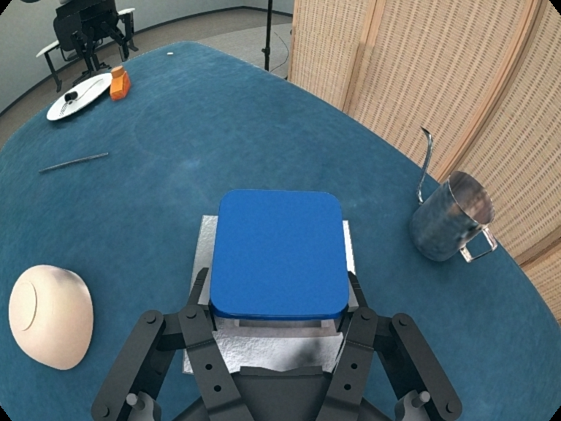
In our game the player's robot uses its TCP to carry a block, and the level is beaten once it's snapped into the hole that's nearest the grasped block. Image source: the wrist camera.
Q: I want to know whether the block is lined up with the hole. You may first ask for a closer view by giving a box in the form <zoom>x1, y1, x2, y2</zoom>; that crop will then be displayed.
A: <zoom>160, 140, 370, 350</zoom>
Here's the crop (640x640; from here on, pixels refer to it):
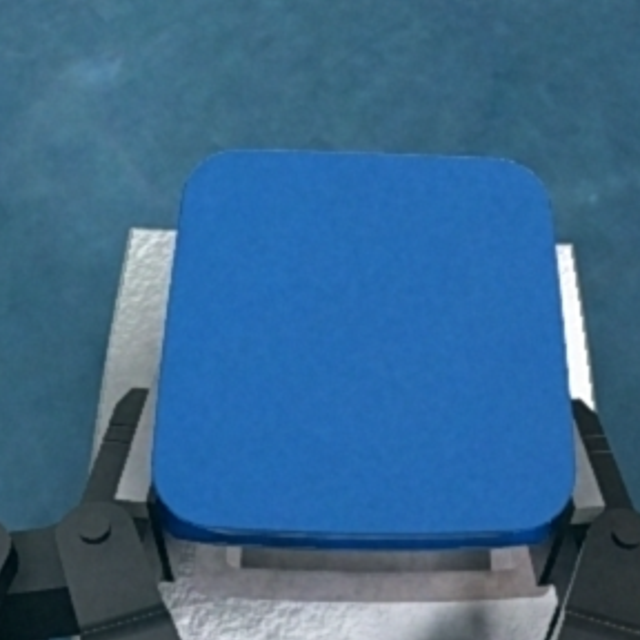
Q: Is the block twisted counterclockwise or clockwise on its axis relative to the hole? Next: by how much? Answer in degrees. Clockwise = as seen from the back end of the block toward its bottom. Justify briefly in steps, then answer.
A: Across its bottom, its midline runs from [213, 404] to [493, 410]
Matched to the hole, that would run from [213, 403] to [493, 410]
So it's rolled about 0°
=> 0°
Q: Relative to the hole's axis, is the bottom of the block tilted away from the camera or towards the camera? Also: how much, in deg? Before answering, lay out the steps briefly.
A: Bottom at [354, 409]
50 mm back along its center line: [365, 342]
If it were straight, that would be at [368, 314]
The difference has a component of 27.4 px towards the camera
At about 5.79 px/mm, that's 27.4 / 5.79 = 4.7 mm
Its back end leans asin(4.7 / 50) = 5° that way, so its bottom points away from the camera
=> away, 5°
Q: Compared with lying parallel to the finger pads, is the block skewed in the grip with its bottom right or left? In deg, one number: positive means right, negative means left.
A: 0
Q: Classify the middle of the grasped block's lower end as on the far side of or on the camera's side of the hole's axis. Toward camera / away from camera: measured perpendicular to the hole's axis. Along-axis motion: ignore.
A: far side
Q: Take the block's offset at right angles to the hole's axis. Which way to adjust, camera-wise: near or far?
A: Near.
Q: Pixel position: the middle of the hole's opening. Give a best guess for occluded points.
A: [375, 432]
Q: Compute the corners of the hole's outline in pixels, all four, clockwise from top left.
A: [245, 302], [502, 309], [520, 568], [225, 566]
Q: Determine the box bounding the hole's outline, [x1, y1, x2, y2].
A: [225, 302, 520, 568]
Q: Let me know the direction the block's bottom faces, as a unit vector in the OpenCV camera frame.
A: [-0.05, 0.47, 0.88]
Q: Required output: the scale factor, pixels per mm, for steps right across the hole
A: 4.4
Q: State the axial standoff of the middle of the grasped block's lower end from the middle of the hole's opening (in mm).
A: 5.5 mm
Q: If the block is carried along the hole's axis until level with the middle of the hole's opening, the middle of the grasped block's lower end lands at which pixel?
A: [353, 416]
